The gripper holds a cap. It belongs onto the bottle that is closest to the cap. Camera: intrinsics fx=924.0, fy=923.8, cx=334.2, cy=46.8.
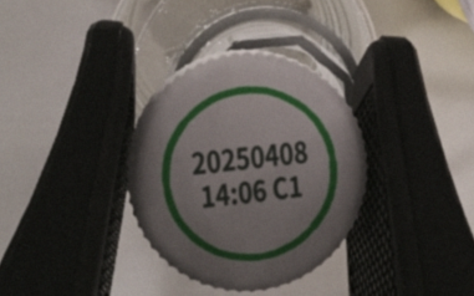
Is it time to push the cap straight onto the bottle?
Not yet. Swing the cap's tail end 5° down in the image, pivoting on its leading end. Move the cap 5.0 mm right and 5.0 mm up in the image. Then push it straight on.

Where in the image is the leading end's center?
(242, 159)

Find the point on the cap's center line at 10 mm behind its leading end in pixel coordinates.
(248, 169)

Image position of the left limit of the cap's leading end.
(130, 163)

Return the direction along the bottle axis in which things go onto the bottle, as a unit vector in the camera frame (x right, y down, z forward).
[-0.17, -0.09, 0.98]

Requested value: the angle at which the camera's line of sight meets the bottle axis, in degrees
12

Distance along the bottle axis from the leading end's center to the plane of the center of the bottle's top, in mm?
Unclear when looking along the axis: about 0 to 11 mm. A side view would settle it.

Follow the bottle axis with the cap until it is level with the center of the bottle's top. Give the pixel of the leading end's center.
(241, 154)

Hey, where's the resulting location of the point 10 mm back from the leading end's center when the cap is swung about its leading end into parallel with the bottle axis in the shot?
(248, 175)

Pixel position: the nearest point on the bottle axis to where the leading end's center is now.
(278, 123)
